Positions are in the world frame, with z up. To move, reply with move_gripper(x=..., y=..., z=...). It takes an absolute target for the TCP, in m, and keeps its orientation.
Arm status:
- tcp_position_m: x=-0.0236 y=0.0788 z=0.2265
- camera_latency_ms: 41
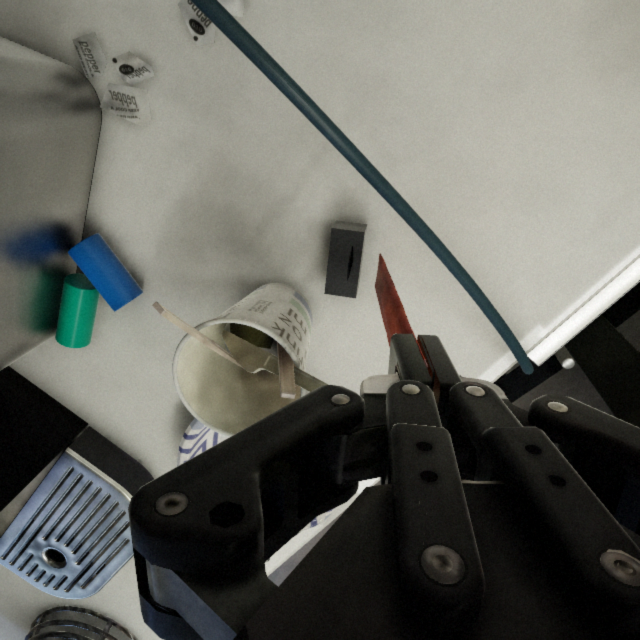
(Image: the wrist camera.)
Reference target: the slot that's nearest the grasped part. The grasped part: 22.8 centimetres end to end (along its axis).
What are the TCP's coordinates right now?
x=-0.0236 y=0.0788 z=0.2265
